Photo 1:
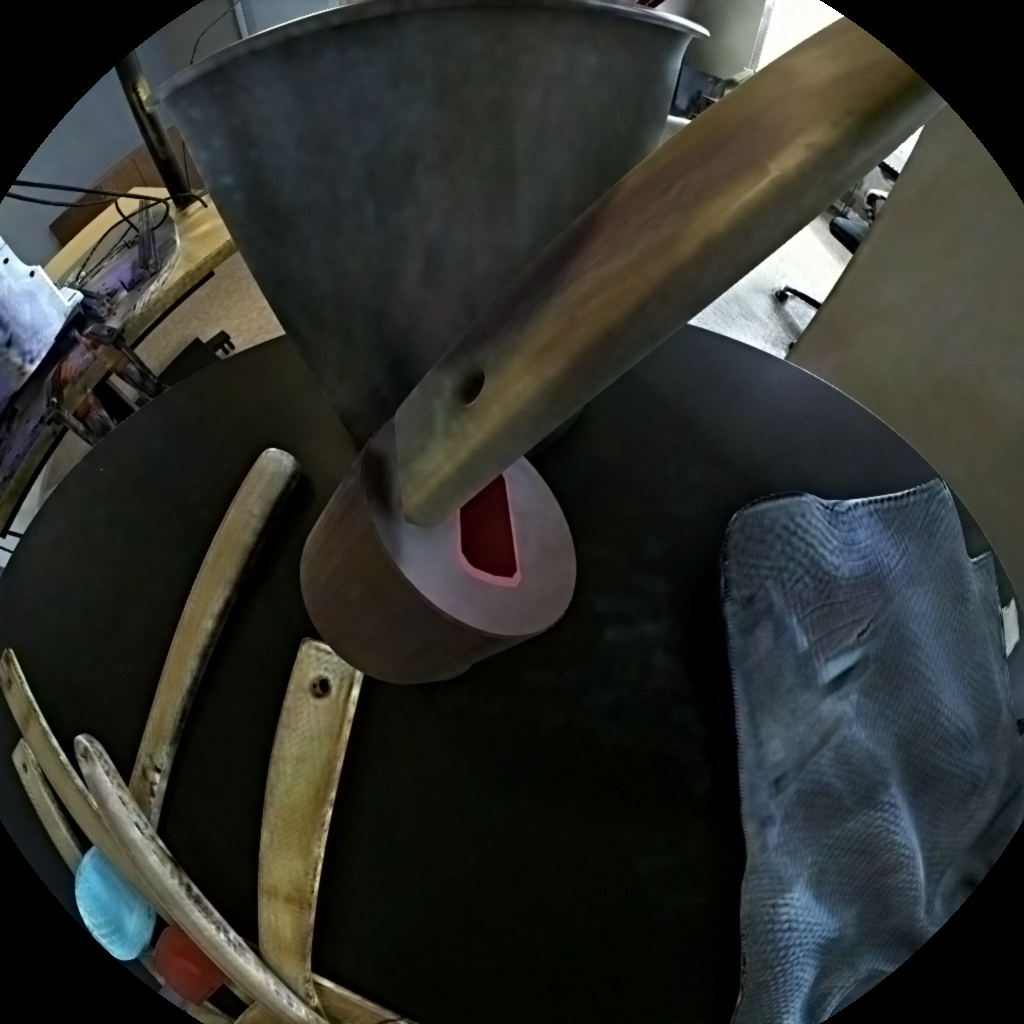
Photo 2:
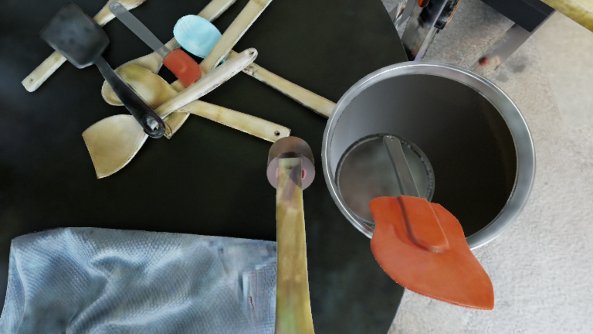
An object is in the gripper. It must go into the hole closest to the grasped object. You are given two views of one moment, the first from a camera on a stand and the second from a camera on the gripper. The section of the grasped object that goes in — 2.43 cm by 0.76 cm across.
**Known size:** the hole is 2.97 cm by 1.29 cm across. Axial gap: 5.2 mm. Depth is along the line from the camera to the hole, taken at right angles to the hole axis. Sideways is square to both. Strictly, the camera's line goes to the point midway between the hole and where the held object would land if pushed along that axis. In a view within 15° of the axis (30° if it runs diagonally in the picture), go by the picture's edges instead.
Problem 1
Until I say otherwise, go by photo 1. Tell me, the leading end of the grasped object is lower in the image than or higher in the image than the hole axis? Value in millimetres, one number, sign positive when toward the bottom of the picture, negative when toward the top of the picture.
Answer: -14.8
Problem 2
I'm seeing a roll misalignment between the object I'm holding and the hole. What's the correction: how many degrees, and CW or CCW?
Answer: 10° CW
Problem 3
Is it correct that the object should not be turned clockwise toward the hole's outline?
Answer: No
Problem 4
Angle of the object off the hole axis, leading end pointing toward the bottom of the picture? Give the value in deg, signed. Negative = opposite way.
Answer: 0
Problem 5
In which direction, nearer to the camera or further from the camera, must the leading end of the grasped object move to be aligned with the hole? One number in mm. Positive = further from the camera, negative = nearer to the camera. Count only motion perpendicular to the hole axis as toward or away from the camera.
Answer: 13.7
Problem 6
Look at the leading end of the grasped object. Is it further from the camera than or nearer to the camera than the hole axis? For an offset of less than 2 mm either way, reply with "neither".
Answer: Nearer
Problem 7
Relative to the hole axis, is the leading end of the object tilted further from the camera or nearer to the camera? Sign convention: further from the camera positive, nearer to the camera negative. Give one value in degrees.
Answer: 0
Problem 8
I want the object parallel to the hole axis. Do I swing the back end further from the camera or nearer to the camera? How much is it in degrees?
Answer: 0 degrees
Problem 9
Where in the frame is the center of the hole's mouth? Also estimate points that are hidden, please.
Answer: (485, 509)
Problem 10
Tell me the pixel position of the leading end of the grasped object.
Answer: (410, 469)
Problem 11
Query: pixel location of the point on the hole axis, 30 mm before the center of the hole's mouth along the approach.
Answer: (597, 416)
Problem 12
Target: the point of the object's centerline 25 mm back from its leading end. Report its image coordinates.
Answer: (505, 364)
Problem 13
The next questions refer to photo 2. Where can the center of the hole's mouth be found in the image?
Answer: (290, 173)
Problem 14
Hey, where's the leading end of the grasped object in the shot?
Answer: (290, 160)
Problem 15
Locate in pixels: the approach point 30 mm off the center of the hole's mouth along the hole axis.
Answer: (291, 189)
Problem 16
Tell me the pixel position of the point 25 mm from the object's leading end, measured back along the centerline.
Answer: (290, 172)
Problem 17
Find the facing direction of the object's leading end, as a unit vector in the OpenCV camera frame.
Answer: [-0.03, -0.51, 0.86]
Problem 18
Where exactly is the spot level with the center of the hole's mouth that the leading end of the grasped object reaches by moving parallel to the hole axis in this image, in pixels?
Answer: (290, 157)
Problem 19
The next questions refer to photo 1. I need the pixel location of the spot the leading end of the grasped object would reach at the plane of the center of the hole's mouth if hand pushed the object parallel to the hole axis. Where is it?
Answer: (396, 486)
